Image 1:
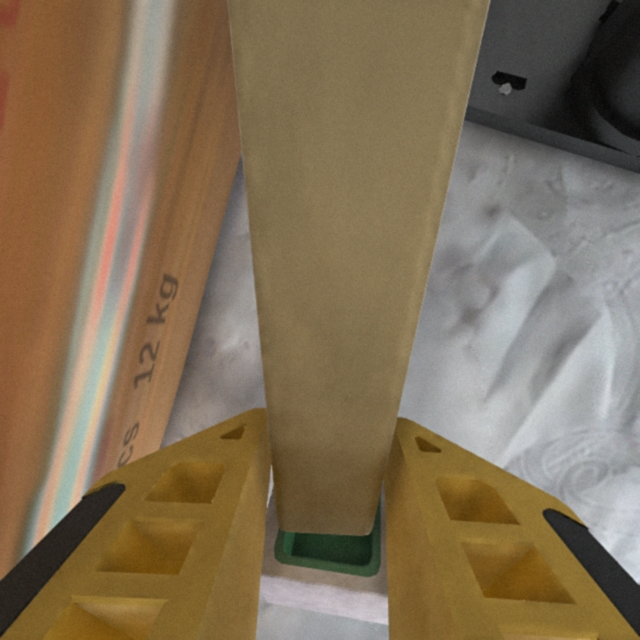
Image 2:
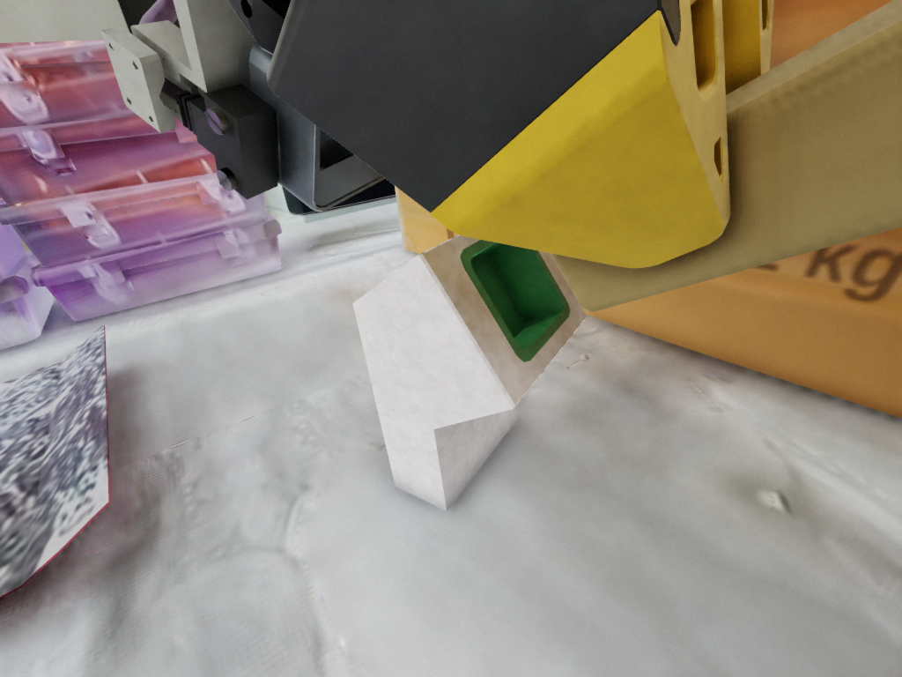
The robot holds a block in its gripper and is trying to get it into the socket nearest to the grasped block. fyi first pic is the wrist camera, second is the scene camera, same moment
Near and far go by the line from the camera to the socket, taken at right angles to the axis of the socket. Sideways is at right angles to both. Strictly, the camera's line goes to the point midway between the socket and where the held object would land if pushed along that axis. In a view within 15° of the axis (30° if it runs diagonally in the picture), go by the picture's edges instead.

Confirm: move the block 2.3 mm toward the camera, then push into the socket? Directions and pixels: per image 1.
No. That move goes the wrong way. Tilt the block's tail end 8° left, pivoting on its leading end. Turn it 7° clockwise, as seen from its tail end. Shift the block 2.3 mm away from the camera. Then push it straight in.
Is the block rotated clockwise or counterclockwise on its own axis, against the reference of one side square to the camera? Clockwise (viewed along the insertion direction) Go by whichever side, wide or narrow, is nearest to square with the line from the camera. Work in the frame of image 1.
Counterclockwise
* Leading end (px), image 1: (325, 493)
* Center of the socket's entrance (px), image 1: (330, 514)
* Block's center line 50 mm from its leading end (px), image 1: (332, 363)
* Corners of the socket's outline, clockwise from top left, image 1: (298, 472), (373, 480), (371, 567), (280, 554)
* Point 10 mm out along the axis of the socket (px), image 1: (327, 499)
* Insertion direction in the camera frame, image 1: [0.11, 0.82, 0.56]
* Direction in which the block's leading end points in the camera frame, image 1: [-0.02, 0.85, 0.52]
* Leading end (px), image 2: (578, 246)
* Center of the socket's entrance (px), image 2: (521, 286)
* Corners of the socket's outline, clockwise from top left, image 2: (466, 259), (519, 228), (566, 308), (523, 354)
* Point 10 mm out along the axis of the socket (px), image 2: (553, 270)
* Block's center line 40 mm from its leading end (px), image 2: (793, 154)
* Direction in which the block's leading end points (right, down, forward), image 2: [-0.61, 0.19, 0.77]
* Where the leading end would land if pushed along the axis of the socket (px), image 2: (516, 279)
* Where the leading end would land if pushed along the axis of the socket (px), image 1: (330, 521)
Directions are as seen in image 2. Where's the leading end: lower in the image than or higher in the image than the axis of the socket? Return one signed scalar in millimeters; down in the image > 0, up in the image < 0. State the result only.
-2.2
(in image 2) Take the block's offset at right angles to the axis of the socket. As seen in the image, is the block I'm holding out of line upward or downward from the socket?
upward
